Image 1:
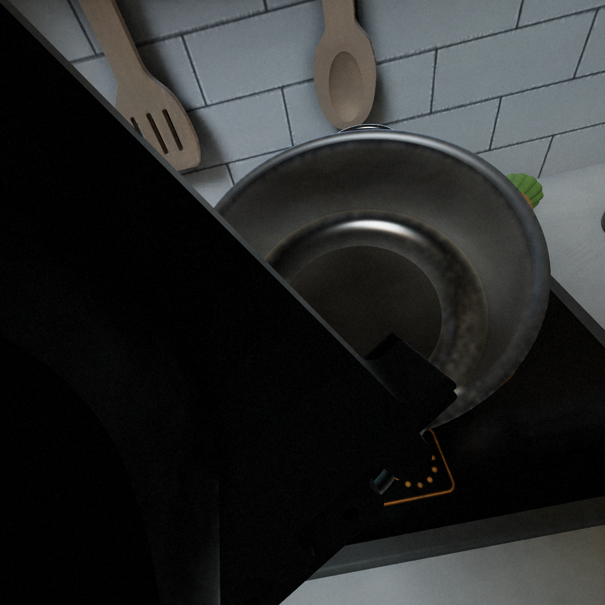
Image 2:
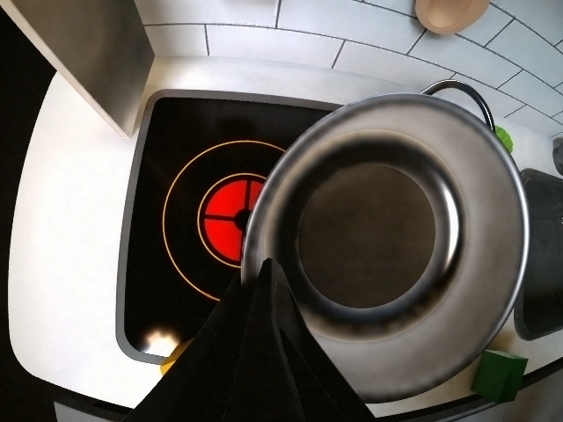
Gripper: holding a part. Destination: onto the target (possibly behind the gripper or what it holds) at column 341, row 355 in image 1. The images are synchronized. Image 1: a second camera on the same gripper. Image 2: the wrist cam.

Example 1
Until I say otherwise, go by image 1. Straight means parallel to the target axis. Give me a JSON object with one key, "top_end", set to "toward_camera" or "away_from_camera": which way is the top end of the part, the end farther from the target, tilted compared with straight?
{"top_end": "toward_camera"}

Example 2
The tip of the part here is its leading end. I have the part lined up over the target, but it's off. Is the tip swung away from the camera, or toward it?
Away from the camera.

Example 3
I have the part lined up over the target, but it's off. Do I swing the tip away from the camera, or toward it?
Toward the camera.

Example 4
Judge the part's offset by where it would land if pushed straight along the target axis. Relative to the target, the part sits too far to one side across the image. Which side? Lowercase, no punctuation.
right

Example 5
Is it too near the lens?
Yes

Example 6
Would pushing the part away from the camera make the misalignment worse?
No

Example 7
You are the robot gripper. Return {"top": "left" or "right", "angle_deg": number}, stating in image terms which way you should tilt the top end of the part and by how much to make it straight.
{"top": "right", "angle_deg": 2.0}
